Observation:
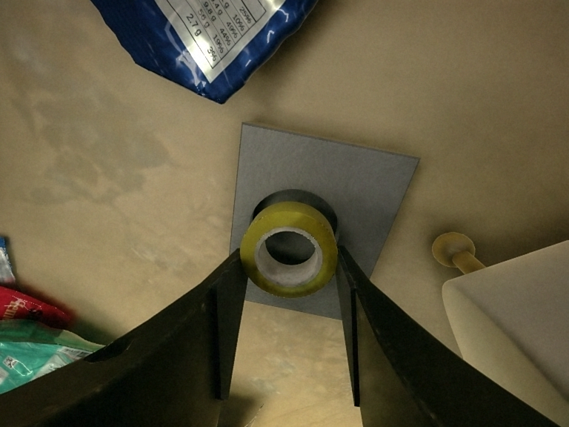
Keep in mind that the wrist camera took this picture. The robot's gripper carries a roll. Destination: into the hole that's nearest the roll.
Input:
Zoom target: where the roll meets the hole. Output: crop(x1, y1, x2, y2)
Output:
crop(180, 120, 380, 320)
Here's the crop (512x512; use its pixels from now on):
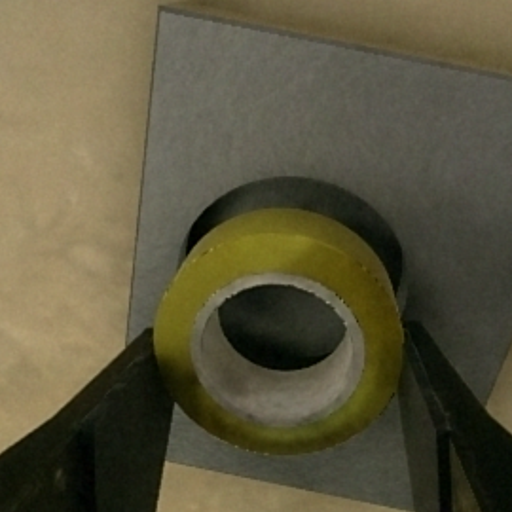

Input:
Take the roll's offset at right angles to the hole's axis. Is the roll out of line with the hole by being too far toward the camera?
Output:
No

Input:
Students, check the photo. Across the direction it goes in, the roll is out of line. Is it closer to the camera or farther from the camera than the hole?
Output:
Farther

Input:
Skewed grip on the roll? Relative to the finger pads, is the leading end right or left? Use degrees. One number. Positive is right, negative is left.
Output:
0

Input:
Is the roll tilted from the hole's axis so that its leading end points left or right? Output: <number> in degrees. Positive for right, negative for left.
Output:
1

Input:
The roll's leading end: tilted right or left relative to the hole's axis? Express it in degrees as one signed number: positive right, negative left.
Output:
1

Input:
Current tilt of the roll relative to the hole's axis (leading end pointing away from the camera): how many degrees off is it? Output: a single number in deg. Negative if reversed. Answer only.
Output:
4

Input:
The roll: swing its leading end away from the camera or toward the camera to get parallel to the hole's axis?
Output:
Toward
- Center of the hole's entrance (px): (290, 286)
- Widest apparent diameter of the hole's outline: 231 px
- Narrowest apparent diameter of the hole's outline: 204 px
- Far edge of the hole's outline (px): (278, 380)
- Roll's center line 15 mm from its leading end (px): (277, 348)
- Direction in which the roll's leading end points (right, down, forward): [0.10, -0.33, 0.94]
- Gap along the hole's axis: 8.2 mm
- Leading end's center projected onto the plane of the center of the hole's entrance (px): (285, 295)
